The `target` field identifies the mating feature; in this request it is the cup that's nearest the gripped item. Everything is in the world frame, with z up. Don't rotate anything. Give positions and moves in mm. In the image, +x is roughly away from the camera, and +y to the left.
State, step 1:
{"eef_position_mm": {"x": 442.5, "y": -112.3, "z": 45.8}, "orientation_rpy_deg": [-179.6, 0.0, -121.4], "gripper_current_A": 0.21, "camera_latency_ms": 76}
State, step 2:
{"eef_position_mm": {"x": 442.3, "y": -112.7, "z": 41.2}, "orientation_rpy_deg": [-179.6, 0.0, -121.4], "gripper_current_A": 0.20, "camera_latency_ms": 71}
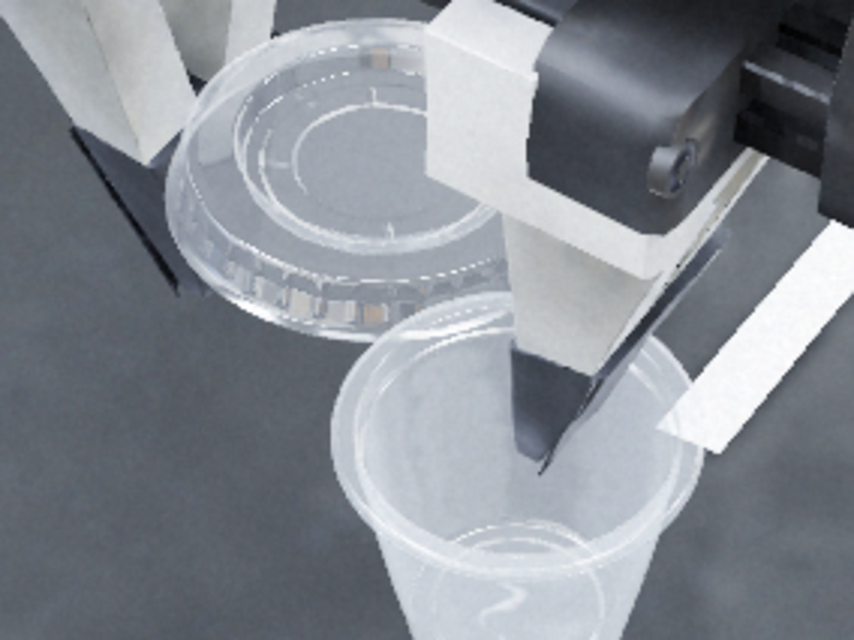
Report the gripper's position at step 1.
{"x": 442.5, "y": -112.3, "z": 45.8}
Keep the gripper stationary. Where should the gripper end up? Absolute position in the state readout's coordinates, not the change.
{"x": 442.3, "y": -112.7, "z": 41.2}
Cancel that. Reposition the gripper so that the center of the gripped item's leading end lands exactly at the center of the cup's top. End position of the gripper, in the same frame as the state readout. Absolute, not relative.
{"x": 436.1, "y": -128.3, "z": 9.3}
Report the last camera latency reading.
71 ms
